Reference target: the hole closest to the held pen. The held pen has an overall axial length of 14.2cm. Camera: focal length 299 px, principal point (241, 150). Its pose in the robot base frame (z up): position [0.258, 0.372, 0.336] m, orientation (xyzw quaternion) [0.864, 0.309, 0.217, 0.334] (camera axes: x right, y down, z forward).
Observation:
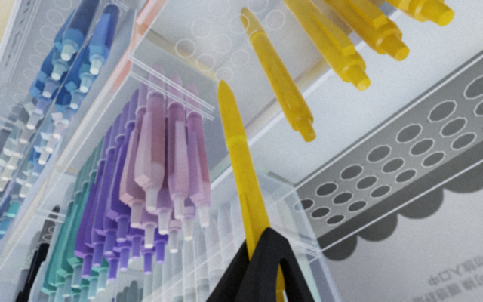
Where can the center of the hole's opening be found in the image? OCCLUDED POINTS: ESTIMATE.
(223, 75)
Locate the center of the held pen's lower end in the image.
(221, 80)
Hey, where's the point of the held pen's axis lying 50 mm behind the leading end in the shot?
(236, 140)
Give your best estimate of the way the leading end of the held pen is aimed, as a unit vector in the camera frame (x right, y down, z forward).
[-0.21, -0.82, 0.54]
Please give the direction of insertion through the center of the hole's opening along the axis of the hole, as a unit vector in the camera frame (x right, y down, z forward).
[-0.17, -0.71, 0.68]
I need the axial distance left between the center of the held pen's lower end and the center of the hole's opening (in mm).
10.1 mm
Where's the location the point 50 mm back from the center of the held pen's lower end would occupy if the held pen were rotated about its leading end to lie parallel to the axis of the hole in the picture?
(233, 130)
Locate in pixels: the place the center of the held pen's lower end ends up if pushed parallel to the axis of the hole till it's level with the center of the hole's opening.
(220, 72)
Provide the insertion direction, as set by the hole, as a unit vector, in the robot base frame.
[0.00, 0.00, -1.00]
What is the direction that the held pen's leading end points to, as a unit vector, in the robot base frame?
[-0.15, 0.10, -0.98]
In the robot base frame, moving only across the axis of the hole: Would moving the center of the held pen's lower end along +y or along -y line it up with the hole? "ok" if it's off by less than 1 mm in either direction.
ok
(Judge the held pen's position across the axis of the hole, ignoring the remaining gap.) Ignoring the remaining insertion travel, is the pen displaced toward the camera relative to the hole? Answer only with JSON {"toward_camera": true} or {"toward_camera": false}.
{"toward_camera": true}
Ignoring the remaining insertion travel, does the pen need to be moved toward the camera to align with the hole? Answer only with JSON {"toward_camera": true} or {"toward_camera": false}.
{"toward_camera": false}
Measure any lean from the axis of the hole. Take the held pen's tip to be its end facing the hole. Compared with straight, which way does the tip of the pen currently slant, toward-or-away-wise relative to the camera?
Toward the camera
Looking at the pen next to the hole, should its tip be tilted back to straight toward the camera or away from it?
Its tip should be tilted back away from the camera.
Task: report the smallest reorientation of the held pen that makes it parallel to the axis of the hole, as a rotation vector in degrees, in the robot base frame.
[-6, -9, 0]
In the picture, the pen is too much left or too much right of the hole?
Too much left
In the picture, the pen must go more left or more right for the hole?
More right
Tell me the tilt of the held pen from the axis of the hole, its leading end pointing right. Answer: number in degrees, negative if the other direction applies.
-1
